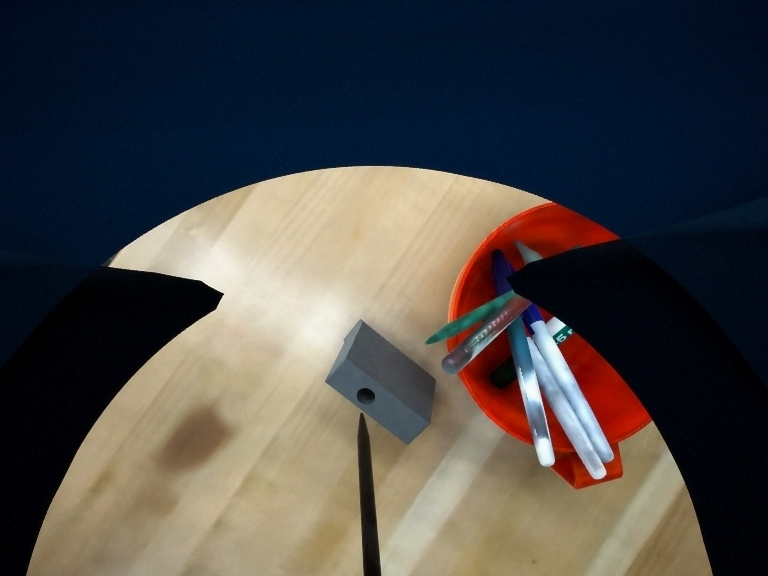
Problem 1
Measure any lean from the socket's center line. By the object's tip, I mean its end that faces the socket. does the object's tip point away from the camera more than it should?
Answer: yes

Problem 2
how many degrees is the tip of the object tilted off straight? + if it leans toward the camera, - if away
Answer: -4°

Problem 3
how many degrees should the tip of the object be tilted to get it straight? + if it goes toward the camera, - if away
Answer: +4°

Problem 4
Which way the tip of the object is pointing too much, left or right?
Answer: It points too much to the left.

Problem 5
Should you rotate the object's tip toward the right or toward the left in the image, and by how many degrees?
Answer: Toward the right, 13°

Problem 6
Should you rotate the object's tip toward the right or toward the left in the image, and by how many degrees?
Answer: Toward the right, 13°

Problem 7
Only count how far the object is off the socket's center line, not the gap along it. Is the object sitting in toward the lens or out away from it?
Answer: in

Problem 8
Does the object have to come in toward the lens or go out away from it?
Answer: out

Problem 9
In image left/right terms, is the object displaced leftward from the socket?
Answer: No
